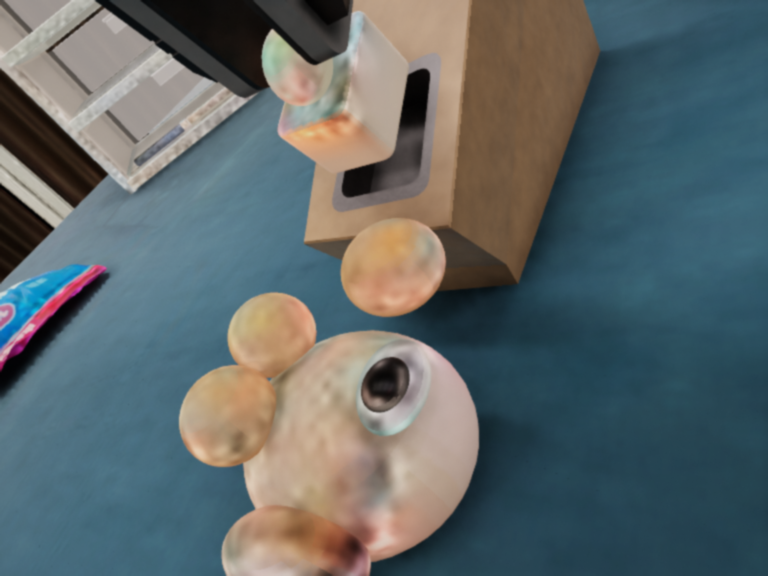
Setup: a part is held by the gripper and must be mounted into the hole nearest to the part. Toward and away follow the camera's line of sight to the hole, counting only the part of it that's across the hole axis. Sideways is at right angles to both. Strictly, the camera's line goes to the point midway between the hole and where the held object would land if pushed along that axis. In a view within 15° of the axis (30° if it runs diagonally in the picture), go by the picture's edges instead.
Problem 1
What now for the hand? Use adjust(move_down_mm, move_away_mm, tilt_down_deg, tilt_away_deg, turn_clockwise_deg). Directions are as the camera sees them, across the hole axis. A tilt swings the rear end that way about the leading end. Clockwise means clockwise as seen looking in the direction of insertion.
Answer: adjust(0.5, -3.5, 3, -3, 0)
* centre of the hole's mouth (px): (384, 134)
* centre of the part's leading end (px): (370, 120)
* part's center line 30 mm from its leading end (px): (285, 44)
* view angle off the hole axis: 47°
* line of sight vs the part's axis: 52°
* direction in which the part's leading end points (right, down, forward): [0.58, 0.31, 0.75]
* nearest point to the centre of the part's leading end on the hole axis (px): (376, 127)
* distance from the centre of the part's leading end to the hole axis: 4 mm
